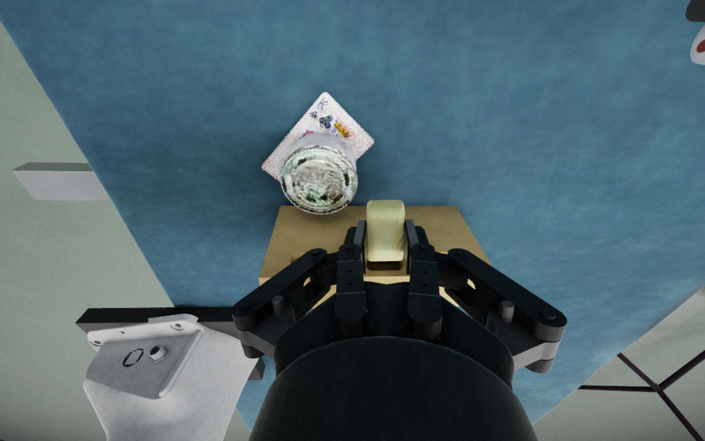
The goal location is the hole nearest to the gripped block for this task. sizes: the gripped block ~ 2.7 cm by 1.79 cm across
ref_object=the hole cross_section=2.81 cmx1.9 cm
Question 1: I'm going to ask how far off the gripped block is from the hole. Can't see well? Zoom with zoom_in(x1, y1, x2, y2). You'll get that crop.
zoom_in(350, 180, 450, 280)
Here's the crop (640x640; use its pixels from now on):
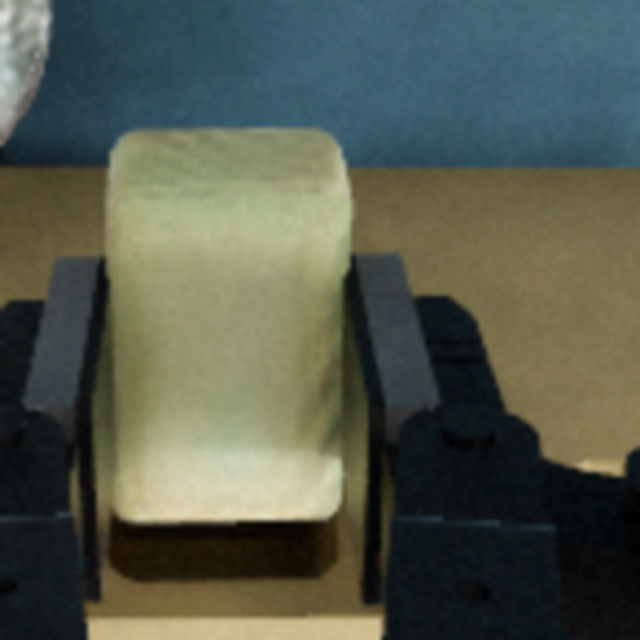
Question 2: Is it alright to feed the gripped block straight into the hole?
No. Tilt the gripped block's rear end 8 degrees right and 14 degrees to the near side, pivoting on its leading end. Roll it 7 degrees counterclockwise, as seen from its rear end. Then push it straight in.
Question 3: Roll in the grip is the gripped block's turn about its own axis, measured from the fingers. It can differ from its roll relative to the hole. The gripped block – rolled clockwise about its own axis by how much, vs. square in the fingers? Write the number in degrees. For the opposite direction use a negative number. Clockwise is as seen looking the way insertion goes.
-1
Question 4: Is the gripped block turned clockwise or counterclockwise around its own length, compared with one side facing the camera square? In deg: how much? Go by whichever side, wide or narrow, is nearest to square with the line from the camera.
2 degrees counterclockwise
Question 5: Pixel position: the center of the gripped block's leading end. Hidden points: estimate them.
[228, 497]
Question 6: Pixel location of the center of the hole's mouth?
[221, 520]
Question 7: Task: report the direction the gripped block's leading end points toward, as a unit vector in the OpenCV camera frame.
[0.05, 0.92, 0.38]
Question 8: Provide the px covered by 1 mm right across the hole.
8.5
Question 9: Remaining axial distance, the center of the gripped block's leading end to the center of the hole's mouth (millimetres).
3.7 mm
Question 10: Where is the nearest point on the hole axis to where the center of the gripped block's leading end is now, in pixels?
[225, 497]
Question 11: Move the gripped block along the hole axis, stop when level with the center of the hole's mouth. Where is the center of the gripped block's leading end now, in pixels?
[224, 520]
